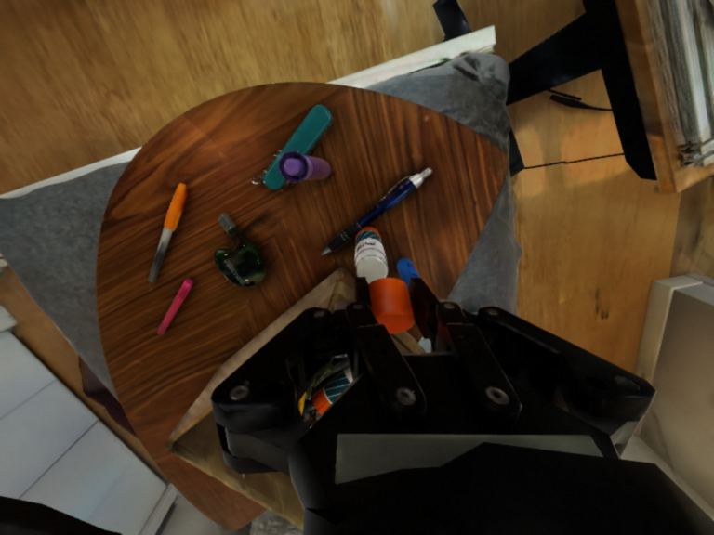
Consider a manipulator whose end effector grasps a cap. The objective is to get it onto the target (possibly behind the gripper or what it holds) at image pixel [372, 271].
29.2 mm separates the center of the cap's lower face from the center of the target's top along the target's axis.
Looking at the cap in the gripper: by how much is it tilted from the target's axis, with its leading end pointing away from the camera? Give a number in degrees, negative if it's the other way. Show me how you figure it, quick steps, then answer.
If it were straight, the cap would be seen about 26° from end-on
It's seen about 56° from end-on
Its back end leans 56 - 26 = 30° further from the camera, so its leading end points nearer to the camera
Answer: -30
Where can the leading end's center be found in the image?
[386, 289]
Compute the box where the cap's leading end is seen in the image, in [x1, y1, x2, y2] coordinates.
[365, 277, 407, 300]
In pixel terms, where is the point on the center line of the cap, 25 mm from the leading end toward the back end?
[390, 324]
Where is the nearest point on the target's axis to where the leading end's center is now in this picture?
[373, 288]
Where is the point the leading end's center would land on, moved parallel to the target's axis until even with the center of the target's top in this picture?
[383, 272]
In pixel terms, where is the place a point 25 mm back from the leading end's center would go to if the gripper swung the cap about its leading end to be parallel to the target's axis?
[390, 309]
